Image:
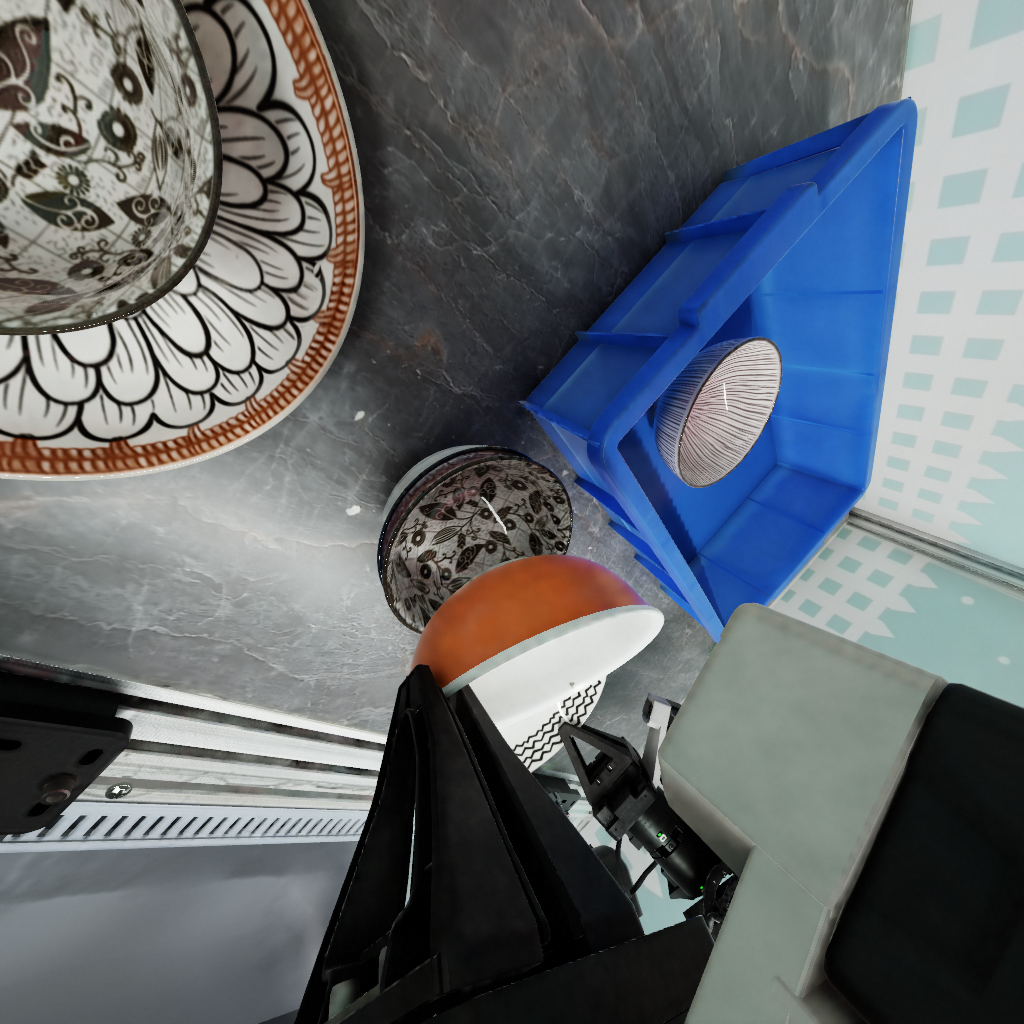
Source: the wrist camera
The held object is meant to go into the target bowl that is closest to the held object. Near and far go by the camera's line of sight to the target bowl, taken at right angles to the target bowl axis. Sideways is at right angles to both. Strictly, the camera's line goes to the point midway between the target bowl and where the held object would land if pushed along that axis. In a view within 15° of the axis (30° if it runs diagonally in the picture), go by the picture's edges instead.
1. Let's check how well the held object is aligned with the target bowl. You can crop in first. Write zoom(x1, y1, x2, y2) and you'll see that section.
zoom(280, 310, 660, 690)
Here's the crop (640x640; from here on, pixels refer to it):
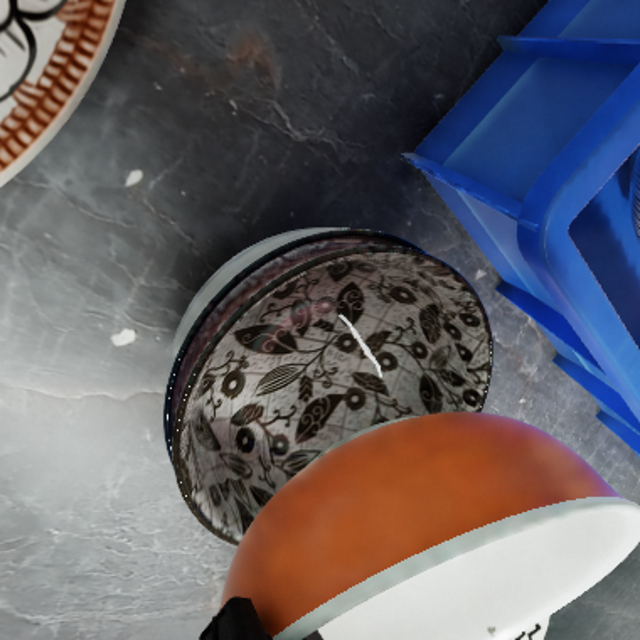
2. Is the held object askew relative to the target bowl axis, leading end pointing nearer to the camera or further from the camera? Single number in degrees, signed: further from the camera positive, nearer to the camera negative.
-15
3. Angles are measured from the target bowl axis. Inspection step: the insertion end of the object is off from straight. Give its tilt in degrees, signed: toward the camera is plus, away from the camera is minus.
15°
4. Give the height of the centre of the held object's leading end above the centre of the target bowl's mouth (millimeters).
26.0 mm
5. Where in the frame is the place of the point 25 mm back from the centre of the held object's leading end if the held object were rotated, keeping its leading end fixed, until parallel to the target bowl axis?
(420, 521)
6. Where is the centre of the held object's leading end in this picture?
(375, 467)
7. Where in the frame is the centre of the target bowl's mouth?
(354, 414)
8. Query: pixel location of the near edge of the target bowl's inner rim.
(259, 301)
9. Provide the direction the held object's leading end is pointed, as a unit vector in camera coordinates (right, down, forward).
[-0.38, -0.73, 0.57]
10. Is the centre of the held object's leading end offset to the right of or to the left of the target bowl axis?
Left
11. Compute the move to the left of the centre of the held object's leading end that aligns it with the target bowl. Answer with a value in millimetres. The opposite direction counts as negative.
-5.9
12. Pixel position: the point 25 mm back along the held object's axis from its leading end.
(408, 543)
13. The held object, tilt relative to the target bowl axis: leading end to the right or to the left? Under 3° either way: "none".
Right
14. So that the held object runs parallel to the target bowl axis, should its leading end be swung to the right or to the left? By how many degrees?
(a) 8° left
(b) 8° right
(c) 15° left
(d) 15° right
c
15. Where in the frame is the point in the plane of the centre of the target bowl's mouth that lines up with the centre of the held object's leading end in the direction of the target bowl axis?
(337, 422)
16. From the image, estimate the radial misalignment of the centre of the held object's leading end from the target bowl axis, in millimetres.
6.3 mm
